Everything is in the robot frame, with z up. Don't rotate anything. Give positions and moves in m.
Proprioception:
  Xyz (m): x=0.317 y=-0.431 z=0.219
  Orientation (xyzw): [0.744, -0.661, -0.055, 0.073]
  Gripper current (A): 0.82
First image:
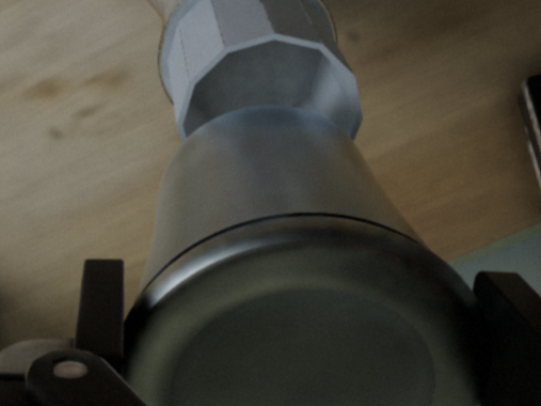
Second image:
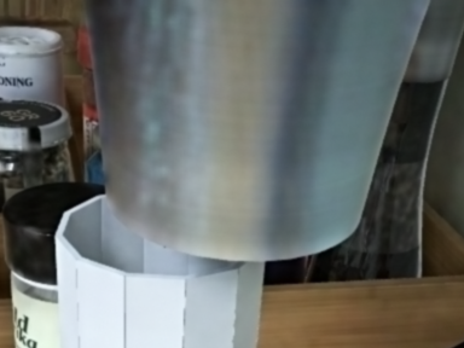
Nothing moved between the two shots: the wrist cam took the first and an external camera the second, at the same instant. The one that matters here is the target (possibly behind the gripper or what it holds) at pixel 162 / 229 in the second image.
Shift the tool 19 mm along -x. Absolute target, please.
x=0.298 y=-0.431 z=0.219

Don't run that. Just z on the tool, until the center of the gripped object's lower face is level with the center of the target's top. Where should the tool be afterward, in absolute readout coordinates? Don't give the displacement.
x=0.317 y=-0.431 z=0.209
